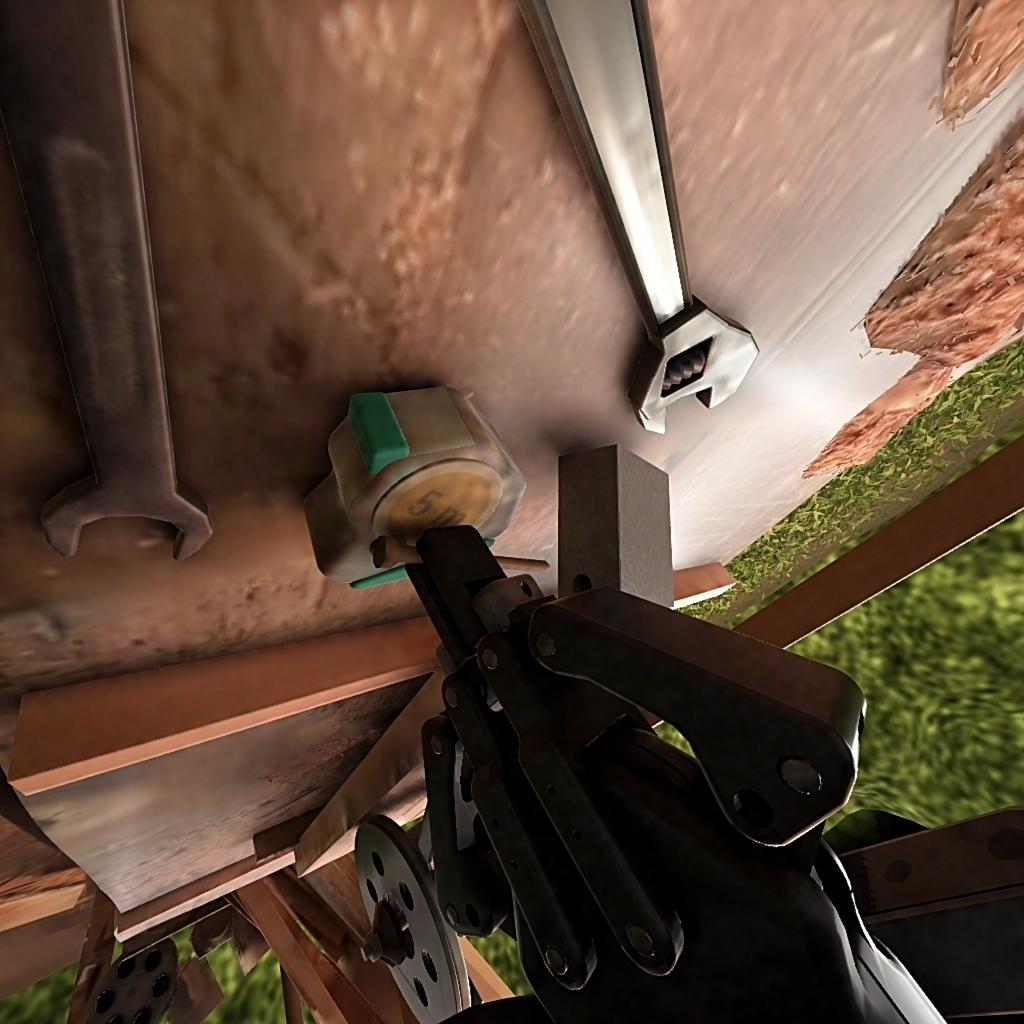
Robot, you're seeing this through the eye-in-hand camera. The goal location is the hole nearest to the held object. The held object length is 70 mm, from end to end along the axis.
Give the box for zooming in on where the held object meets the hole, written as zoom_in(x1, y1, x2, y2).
zoom_in(490, 510, 620, 640)
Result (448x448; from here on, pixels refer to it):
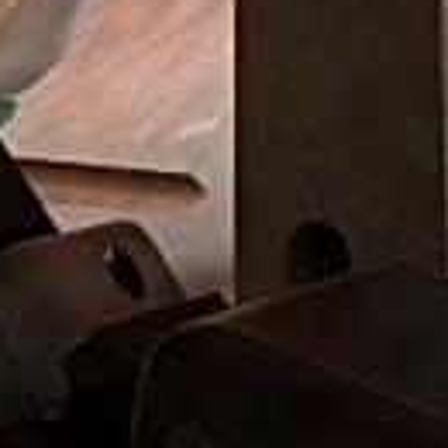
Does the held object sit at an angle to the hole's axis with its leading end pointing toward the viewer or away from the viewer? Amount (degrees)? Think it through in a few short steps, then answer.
Leading end at [213, 196]
20 mm back along its center line: [78, 184]
If it were straight, that would be at [104, 185]
The difference has a component of 28.0 px away from the viewer
At about 7.39 px/mm, that's 28.0 / 7.39 = 3.8 mm
Its back end leans asin(3.8 / 20) = 11° that way, so its leading end points toward the viewer
So: toward, 11 degrees
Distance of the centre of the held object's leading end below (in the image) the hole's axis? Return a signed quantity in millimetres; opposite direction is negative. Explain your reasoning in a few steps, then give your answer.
Leading end at [213, 196], hole at [316, 259]
Gap along the axis ≈ 19.1 mm
Pushed straight in, it lands at [301, 204]
Its miss has a component of 54.1 px toward the top of the picture
Scale that way ≈ 8.21 px/mm
Offset = 54.1 / 8.21 = 6.6 mm
So: -6.6
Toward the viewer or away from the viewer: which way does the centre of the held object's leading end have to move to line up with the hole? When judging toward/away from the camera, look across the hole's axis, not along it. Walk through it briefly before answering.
Leading end at [213, 196], hole at [316, 259]
Gap along the axis ≈ 19.1 mm
Pushed straight in, it lands at [301, 204]
Its miss has a component of 18.0 px away from the viewer
Scale that way ≈ 7.07 px/mm
Offset = 18.0 / 7.07 = 2.5 mm
So: toward
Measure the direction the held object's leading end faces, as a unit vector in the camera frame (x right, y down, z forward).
[0.77, 0.14, 0.62]
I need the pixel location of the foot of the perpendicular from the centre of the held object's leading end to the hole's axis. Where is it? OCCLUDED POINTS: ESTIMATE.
[228, 256]
